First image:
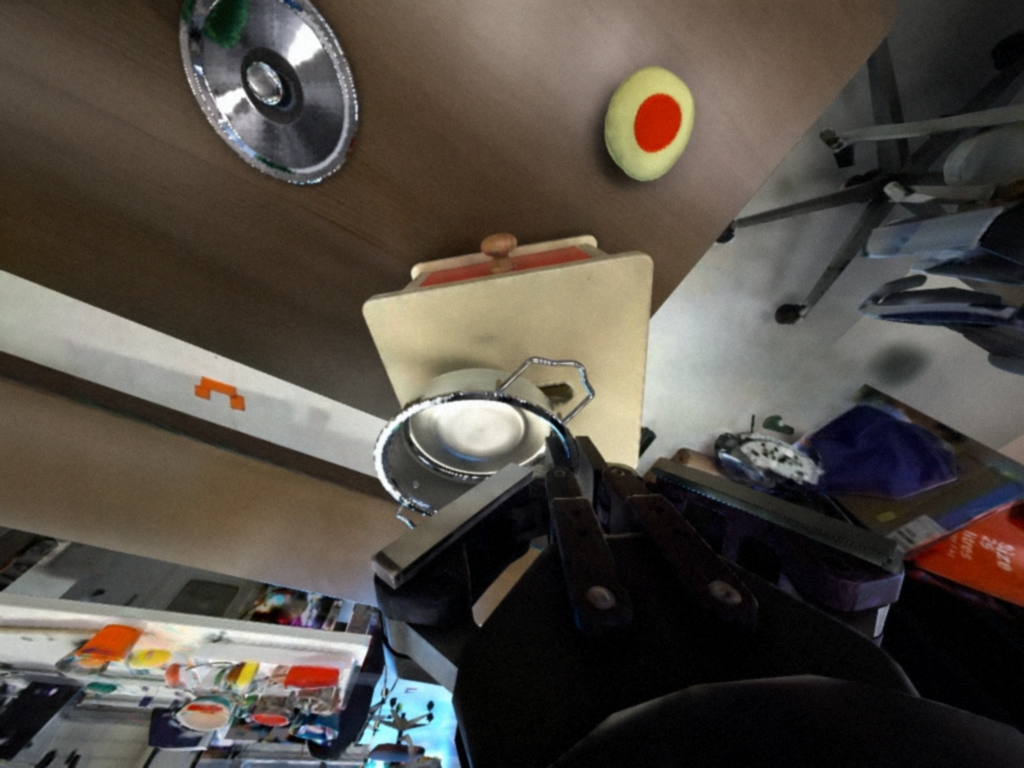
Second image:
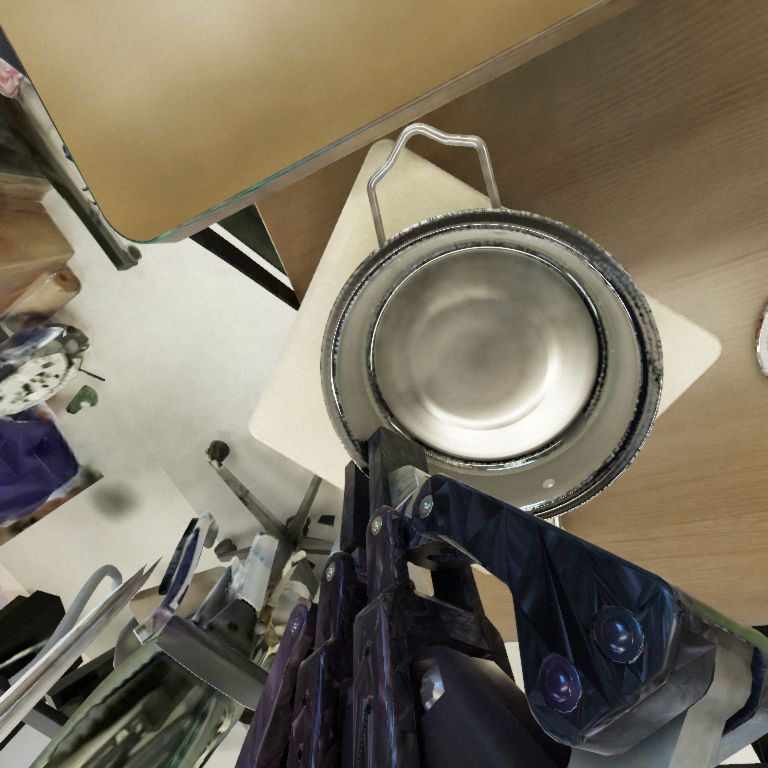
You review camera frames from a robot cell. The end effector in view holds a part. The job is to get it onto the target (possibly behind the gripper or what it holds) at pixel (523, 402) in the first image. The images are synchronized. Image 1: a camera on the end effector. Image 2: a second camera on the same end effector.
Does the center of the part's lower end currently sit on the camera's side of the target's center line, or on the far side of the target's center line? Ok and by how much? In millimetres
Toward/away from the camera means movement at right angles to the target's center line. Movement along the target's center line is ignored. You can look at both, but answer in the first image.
Far side, 4.6 mm

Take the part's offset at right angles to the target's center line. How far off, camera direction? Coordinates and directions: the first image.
4.6 mm too far from the camera.

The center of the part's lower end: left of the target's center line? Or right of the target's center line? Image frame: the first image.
Left

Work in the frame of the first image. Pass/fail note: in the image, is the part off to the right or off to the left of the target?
Off to the left

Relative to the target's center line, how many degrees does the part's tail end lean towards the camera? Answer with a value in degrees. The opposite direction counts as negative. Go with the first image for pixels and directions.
-5

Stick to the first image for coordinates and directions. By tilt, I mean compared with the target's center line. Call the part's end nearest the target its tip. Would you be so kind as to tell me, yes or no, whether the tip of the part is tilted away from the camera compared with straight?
No
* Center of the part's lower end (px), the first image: (481, 428)
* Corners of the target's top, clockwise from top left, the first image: (355, 304), (656, 253), (638, 471), (438, 498)
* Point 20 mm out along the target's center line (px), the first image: (525, 423)
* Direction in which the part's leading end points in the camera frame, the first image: [-0.04, -0.60, 0.80]
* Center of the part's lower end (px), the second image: (477, 362)
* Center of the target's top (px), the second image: (445, 396)
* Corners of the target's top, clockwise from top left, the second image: (376, 128), (734, 344), (492, 580), (243, 432)
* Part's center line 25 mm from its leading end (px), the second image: (472, 383)
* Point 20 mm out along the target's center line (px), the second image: (442, 416)
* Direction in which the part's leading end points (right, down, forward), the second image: [0.28, -0.30, 0.91]
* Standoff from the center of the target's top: 18.4 mm
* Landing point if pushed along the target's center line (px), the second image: (477, 348)
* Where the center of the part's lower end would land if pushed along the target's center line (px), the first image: (482, 409)

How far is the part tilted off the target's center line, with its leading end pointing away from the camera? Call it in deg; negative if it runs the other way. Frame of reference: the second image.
3

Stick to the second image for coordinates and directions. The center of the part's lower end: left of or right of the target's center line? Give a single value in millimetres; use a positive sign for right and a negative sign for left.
11.3

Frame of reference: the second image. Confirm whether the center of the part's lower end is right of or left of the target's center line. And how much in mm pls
Right, 11.3 mm

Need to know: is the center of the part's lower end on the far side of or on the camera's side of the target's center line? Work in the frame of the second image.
Camera's side

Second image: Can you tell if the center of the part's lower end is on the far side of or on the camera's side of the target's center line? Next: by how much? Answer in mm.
Camera's side, 22.7 mm
